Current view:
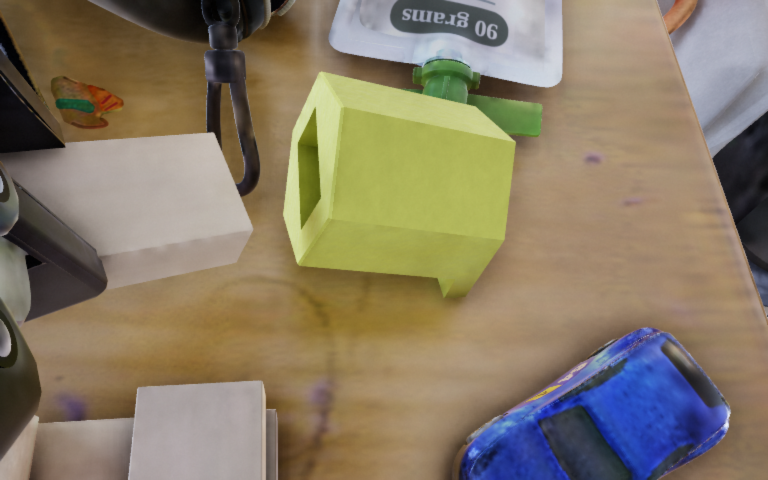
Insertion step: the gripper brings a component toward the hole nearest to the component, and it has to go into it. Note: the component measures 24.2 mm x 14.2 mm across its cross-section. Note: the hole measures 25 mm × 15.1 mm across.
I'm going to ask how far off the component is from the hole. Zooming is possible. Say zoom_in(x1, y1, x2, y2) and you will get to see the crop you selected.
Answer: zoom_in(110, 10, 460, 360)
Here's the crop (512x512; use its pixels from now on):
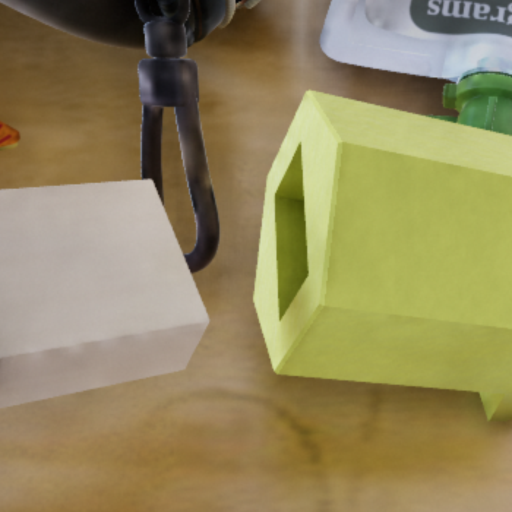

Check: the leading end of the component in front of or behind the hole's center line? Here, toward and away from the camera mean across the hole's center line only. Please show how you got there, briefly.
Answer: Leading end at [169, 275], hole at [289, 231]
Gap along the axis ≈ 18.6 mm
Pushed straight in, it lands at [292, 291]
Its miss has a component of 10.8 px toward the viewer
Scale that way ≈ 1.74 px/mm
Offset = 10.8 / 1.74 = 6.2 mm
=> in front

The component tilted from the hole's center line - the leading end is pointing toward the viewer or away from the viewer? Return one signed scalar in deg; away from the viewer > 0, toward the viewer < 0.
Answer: 14

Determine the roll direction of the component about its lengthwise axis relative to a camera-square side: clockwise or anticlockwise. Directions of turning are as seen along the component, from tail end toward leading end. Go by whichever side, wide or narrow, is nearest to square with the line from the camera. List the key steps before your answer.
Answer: Across its leading end, its midline runs from [142, 208] to [197, 346]
Square to the camera, that would run from [155, 191] to [182, 357]
So it's rolled about 31° anticlockwise
=> anticlockwise

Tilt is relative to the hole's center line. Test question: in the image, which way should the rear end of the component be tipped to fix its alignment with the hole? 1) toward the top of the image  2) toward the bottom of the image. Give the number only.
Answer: 1

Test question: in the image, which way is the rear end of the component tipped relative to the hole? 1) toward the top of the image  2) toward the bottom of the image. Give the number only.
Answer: 2
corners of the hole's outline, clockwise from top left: [300, 140], [308, 274], [279, 322], [274, 195]
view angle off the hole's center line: 75°
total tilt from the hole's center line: 20°
